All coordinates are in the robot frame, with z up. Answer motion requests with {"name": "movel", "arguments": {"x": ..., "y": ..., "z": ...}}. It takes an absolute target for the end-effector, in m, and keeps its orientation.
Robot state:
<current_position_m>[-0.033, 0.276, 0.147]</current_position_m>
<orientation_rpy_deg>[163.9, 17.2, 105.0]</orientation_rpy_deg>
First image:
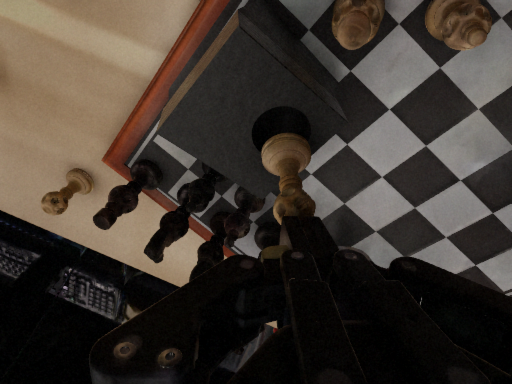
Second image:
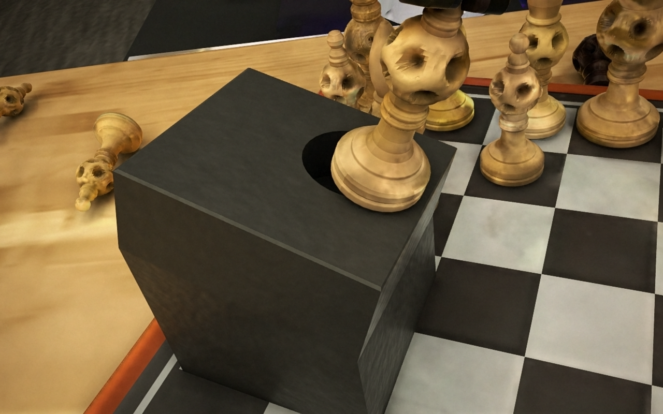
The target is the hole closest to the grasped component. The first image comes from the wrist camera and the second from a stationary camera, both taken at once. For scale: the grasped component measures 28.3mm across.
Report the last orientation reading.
[163.9, 17.2, 105.0]
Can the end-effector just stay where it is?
{"name": "movel", "arguments": {"x": -0.033, "y": 0.276, "z": 0.147}}
